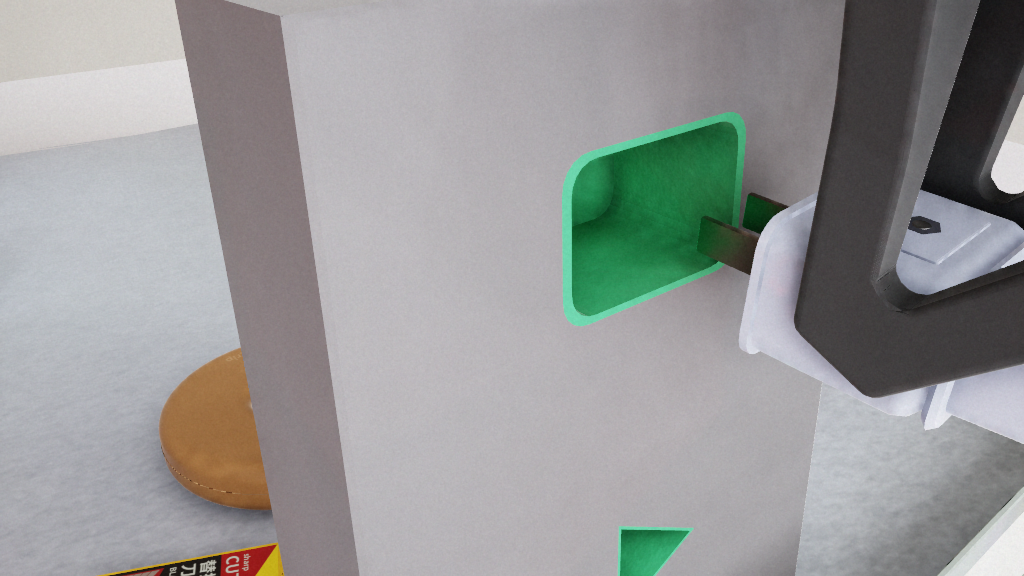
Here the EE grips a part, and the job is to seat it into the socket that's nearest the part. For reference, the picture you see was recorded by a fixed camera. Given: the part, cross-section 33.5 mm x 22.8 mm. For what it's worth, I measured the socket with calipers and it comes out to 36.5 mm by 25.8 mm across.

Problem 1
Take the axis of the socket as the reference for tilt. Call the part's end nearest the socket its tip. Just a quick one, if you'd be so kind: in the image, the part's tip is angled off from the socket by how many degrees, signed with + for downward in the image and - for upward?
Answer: -2.2°

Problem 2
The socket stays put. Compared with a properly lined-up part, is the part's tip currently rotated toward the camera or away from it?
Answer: The tip is rotated 8.6° toward the camera.

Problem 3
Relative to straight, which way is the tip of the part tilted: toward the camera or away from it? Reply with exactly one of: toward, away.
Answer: toward

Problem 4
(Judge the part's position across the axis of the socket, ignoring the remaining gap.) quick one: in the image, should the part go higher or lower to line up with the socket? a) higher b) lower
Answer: b

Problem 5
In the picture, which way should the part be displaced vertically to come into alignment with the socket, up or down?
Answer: Down

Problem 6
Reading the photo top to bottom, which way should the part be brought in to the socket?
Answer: Toward the bottom

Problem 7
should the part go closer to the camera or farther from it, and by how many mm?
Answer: closer to the camera, 10.7 mm
